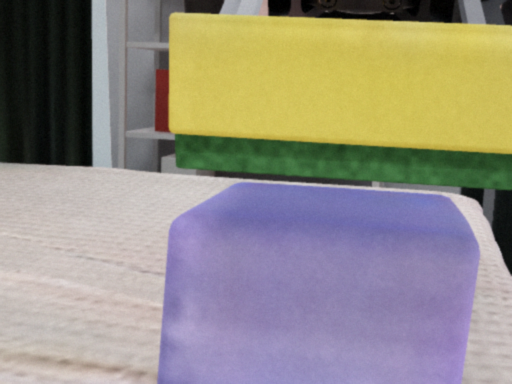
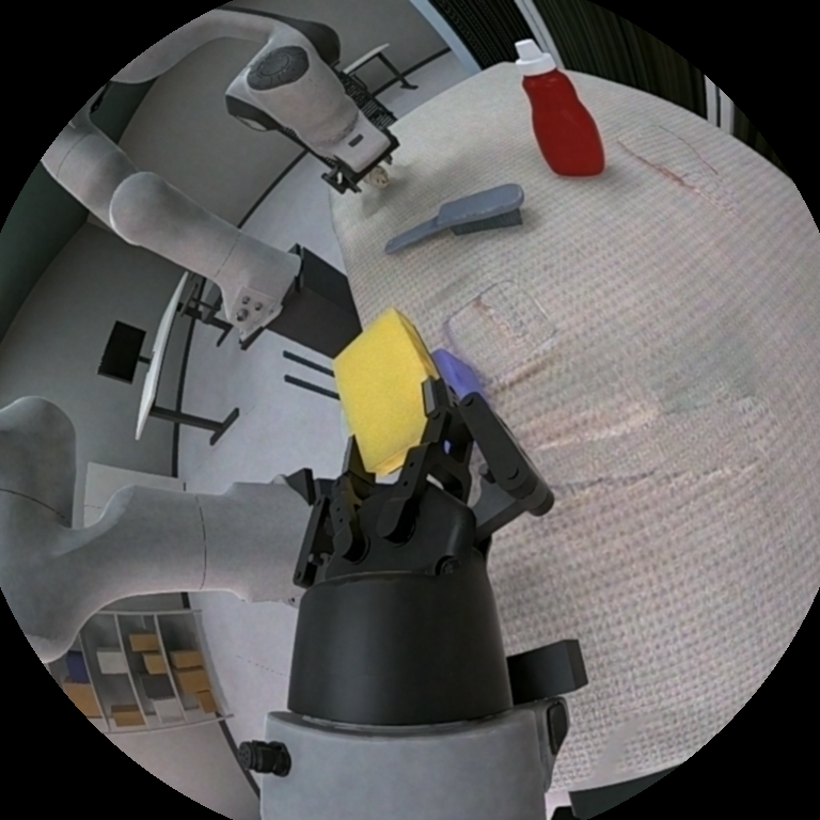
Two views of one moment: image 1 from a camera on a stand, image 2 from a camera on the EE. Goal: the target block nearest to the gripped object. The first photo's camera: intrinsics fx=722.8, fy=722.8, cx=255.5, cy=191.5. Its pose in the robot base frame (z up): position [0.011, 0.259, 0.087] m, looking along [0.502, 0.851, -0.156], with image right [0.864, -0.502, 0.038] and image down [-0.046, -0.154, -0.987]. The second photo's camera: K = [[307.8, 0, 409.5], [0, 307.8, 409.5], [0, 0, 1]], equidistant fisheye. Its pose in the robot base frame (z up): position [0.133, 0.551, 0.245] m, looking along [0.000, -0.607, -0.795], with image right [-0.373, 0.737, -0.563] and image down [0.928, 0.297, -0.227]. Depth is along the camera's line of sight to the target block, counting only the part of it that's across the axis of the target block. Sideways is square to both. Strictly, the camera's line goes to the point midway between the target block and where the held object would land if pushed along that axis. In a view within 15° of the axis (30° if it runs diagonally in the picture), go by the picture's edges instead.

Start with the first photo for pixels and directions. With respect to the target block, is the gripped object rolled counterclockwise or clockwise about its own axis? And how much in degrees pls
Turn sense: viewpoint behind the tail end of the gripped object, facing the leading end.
counterclockwise, 3°

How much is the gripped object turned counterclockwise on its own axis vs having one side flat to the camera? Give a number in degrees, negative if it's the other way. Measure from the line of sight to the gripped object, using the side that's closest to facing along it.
-1

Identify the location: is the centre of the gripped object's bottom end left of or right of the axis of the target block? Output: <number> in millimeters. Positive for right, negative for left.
3.2

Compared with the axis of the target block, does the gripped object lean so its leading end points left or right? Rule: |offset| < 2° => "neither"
neither

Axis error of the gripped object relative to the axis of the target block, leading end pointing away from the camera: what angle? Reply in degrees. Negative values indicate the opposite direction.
1

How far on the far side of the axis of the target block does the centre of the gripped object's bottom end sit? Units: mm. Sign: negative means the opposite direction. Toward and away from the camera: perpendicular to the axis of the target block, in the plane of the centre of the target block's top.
-5.2

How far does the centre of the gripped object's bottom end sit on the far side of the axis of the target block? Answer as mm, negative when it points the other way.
-5.2
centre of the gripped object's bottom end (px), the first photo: (348, 150)
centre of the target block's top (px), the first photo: (333, 203)
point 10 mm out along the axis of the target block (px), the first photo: (335, 165)
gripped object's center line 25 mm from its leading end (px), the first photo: (355, 51)
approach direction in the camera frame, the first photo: [-0.04, 0.99, 0.16]
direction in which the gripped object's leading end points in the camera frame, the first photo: [-0.05, 0.98, 0.18]
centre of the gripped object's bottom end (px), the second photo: (402, 395)
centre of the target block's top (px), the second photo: (419, 403)
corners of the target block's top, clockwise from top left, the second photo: (375, 390), (439, 345), (474, 420), (398, 463)
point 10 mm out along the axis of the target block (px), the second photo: (412, 400)
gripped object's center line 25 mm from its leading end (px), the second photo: (380, 385)
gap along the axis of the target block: 14.8 mm
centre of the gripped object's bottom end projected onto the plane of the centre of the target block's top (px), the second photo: (413, 400)
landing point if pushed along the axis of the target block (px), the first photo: (345, 207)
